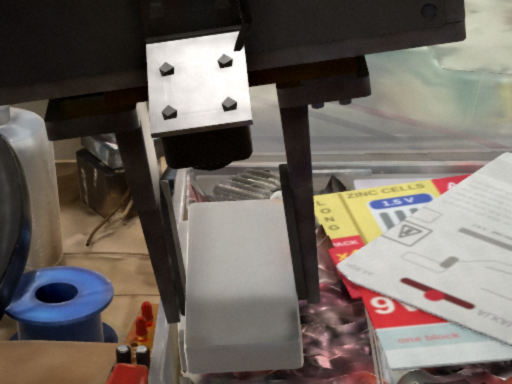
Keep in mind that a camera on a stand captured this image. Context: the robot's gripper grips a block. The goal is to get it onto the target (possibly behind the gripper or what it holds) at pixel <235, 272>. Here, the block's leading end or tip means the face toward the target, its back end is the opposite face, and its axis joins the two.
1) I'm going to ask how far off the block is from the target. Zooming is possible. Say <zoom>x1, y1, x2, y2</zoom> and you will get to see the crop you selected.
<zoom>80, 84, 380, 384</zoom>
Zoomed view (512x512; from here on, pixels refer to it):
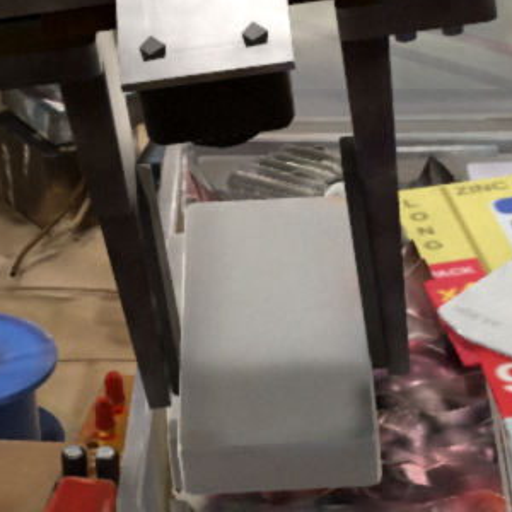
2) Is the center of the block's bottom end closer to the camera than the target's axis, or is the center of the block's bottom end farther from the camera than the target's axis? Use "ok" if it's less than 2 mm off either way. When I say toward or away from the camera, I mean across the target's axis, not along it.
Closer
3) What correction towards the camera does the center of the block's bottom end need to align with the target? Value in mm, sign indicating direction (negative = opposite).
-30
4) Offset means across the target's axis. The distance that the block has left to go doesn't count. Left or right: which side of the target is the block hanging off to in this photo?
right
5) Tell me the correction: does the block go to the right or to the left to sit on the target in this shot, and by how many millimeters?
To the left, 2 millimeters
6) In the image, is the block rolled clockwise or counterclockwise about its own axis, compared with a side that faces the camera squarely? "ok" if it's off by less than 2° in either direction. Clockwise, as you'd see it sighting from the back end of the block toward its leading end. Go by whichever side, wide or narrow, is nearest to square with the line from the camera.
ok
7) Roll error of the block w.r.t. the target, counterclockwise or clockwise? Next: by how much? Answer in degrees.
Clockwise, 1°
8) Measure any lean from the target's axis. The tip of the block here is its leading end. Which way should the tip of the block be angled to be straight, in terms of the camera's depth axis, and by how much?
Toward the camera, 4°
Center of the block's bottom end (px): [278, 355]
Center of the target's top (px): [265, 321]
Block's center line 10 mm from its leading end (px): [276, 312]
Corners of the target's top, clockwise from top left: [164, 229], [356, 220], [382, 428], [161, 439]
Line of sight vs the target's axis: 60°
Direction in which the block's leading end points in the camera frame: [0.04, 0.86, 0.51]
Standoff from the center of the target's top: 10 mm
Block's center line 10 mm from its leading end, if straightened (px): [276, 310]
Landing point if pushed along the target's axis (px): [280, 399]
